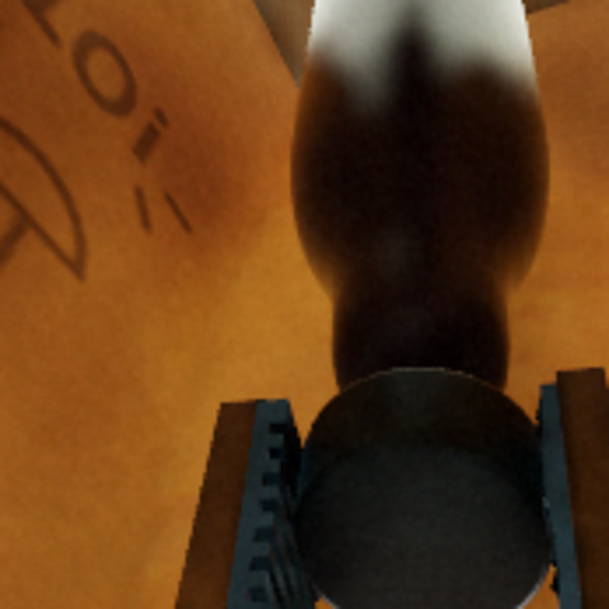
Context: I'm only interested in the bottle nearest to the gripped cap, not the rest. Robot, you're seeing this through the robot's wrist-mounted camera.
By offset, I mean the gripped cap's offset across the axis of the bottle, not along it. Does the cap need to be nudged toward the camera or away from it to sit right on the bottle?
Away from it
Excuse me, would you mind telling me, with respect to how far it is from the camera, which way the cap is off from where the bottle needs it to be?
Too near the camera
